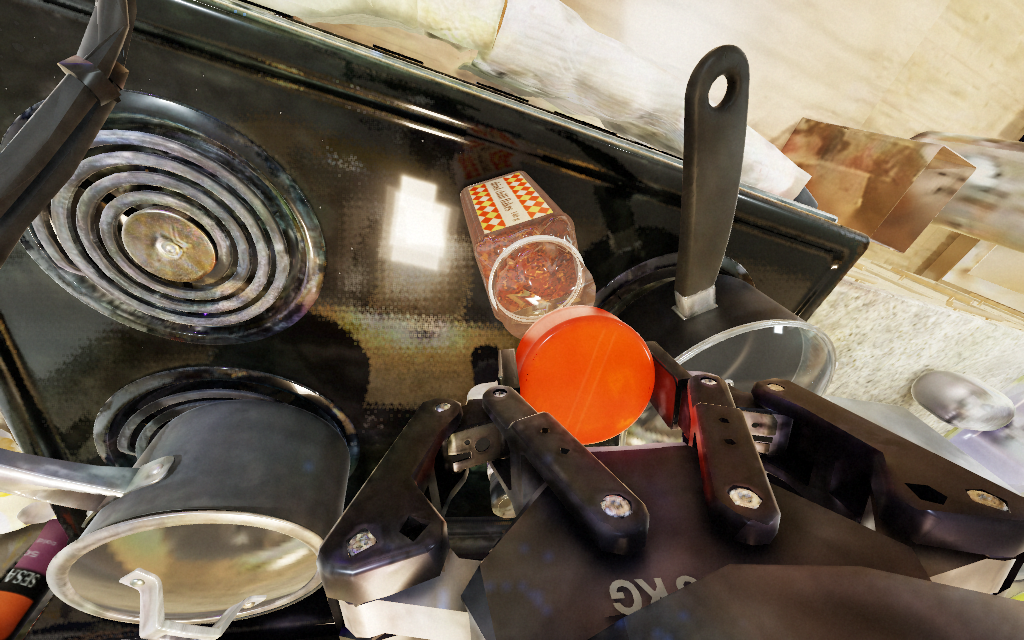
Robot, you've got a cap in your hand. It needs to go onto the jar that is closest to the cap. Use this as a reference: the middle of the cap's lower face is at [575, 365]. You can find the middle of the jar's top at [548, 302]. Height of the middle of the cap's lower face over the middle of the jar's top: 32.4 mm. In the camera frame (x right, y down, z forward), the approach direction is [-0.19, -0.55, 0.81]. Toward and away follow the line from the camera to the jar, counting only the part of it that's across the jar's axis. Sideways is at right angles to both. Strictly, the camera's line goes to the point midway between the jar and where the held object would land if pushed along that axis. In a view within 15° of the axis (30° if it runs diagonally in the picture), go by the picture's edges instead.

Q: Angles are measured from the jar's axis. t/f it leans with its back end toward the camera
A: true

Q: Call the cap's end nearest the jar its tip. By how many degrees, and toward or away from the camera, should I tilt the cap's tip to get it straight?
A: 21.3 degrees, toward the camera.

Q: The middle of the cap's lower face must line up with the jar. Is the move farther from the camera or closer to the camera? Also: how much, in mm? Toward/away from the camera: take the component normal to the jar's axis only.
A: closer, 15 mm

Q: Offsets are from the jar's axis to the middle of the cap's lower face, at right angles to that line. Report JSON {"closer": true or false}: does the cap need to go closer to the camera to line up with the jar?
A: {"closer": true}
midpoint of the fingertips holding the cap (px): [574, 362]
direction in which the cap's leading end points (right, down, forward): [-0.08, -0.23, 0.97]
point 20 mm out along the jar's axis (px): [559, 325]
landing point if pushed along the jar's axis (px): [555, 325]
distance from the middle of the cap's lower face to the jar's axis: 15 mm
